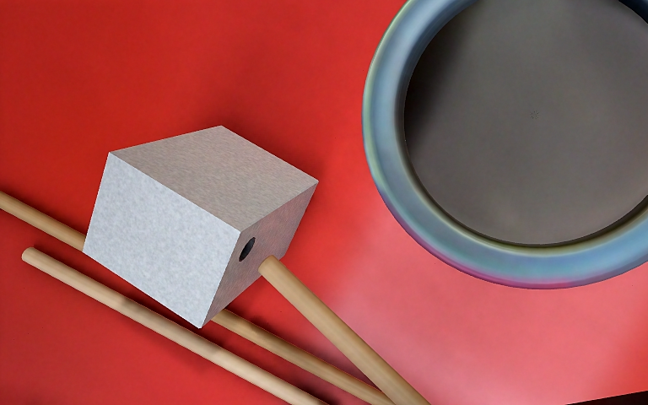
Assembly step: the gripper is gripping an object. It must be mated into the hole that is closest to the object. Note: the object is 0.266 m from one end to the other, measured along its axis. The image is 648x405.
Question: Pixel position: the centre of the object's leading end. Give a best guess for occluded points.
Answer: [265, 262]
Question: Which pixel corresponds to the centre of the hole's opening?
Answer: [247, 249]
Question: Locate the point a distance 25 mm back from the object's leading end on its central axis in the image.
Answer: [325, 320]
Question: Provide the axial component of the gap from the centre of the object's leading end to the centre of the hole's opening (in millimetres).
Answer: 6
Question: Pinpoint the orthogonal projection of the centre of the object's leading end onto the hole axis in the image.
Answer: [263, 259]
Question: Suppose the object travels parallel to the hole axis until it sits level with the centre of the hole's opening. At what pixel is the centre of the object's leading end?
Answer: [249, 252]
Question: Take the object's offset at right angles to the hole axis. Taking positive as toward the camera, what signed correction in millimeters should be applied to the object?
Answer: +5 mm
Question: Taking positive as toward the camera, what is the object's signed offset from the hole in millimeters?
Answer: -5 mm
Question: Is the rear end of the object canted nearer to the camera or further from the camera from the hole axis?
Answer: nearer
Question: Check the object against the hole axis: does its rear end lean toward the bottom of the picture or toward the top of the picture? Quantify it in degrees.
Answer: 12° down
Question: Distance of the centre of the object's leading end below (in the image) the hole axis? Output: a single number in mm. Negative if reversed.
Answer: 1
